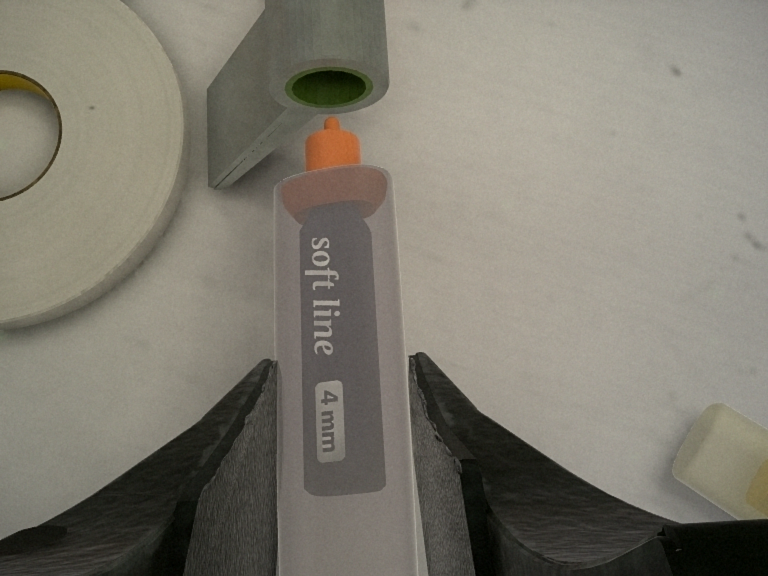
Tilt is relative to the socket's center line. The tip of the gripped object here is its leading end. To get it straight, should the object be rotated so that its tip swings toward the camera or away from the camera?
Toward the camera
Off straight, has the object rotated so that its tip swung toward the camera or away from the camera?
Away from the camera
